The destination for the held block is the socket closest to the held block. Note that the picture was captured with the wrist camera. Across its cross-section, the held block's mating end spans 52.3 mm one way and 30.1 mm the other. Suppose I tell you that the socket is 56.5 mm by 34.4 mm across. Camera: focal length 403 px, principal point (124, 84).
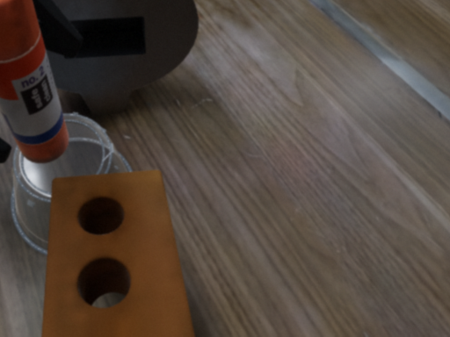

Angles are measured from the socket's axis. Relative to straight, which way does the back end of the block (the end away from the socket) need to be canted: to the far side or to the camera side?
Far side
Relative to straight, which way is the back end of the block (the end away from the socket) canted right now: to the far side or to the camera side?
Camera side
